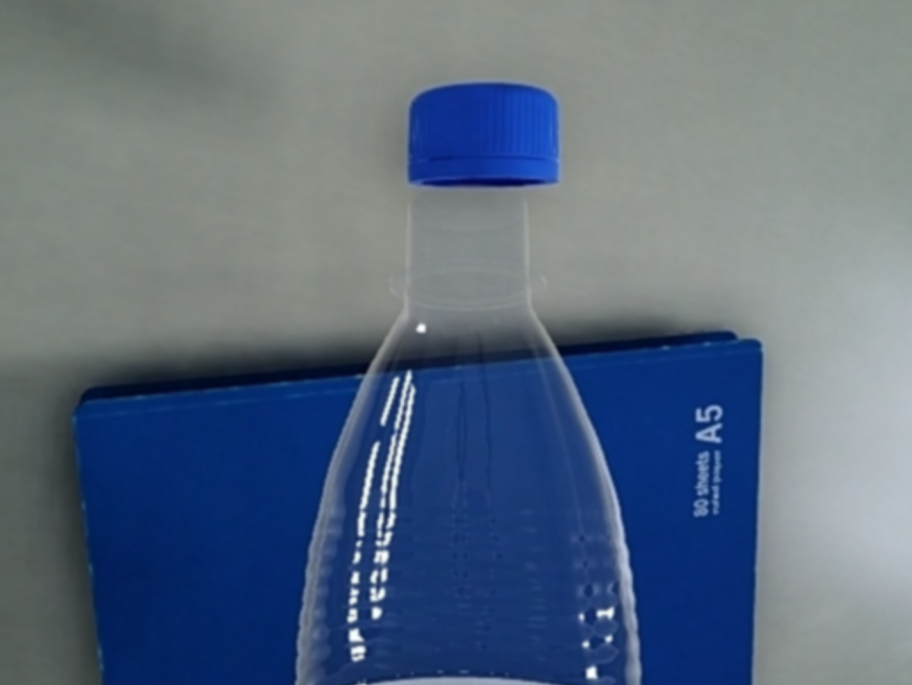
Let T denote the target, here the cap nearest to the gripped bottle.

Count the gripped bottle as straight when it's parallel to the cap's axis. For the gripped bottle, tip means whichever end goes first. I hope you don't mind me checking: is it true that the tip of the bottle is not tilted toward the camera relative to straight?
Yes
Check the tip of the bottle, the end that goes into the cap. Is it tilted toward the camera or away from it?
Away from it
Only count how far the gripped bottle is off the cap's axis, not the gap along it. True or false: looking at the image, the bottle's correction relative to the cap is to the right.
True
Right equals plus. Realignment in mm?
3 mm
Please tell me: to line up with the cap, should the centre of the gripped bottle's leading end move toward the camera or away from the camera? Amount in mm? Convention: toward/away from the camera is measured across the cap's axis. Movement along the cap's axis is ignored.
Can't tell exactly from this view: probably between 4 mm toward and 17 mm away. I'd look again from closer, or from another side.
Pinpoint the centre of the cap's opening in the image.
(483, 182)
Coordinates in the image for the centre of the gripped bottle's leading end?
(467, 209)
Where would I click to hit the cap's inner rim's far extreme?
(482, 186)
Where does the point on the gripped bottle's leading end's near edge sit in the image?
(466, 183)
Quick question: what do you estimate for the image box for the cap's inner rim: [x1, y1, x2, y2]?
[420, 177, 545, 186]
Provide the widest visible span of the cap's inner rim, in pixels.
125 px
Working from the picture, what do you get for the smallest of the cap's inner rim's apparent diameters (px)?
9 px
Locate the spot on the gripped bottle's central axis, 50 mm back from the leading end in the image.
(467, 448)
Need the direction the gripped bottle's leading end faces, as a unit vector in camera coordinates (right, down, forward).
[0.01, -0.98, 0.22]
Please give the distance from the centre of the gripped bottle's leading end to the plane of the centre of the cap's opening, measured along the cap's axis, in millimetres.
6 mm
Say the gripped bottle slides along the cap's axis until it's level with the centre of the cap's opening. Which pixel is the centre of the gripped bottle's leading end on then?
(467, 182)
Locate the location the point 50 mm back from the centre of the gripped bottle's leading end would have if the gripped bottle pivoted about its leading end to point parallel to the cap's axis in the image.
(467, 440)
